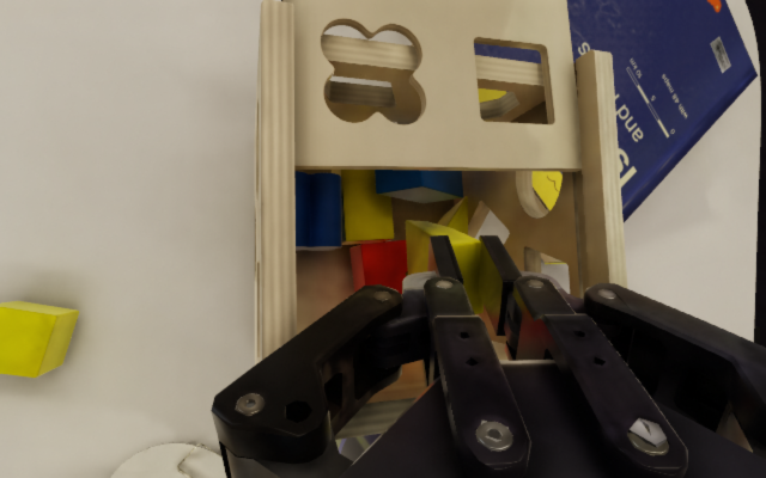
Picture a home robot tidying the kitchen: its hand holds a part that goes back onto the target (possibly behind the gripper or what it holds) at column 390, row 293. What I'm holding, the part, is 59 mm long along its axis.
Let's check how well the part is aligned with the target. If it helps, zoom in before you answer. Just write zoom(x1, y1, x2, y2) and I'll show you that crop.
zoom(310, 90, 600, 380)
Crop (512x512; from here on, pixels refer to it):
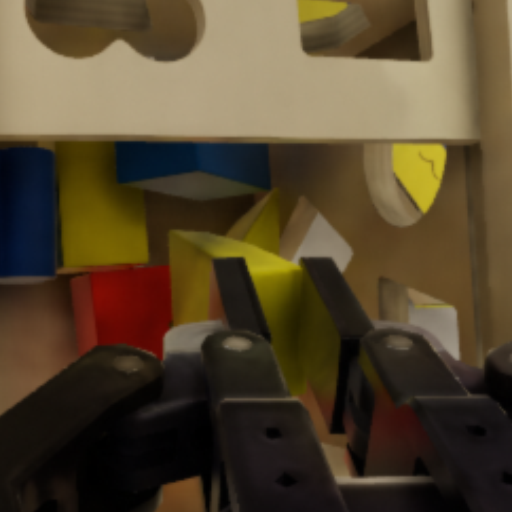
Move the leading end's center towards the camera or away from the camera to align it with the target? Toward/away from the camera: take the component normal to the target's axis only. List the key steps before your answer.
Leading end at (192, 276), target at (143, 359)
Gap along the axis ≈ 27.3 mm
Pushed straight on, it lands at (160, 282)
Its miss has a component of 21.0 px away from the camera
Scale that way ≈ 2.93 px/mm
Offset = 21.0 / 2.93 = 7.2 mm
Answer: Towards
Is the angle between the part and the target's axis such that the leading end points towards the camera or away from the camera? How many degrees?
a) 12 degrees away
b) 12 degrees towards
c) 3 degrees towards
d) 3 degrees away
d
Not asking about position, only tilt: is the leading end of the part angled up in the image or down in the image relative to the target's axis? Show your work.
Leading end at (192, 276)
50 mm back along its center line: (262, 322)
If it were straight, that would be at (274, 261)
The difference has a component of 60.6 px down in the image
At about 4.35 px/mm, that's 60.6 / 4.35 = 13.9 mm
Its rear end leans asin(13.9 / 50) = 16° that way, so its leading end points up in the image
Answer: Up
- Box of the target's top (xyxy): [89, 263, 195, 459]
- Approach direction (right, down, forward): [-0.30, 0.09, 0.95]
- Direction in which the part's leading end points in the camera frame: [-0.24, -0.20, 0.95]
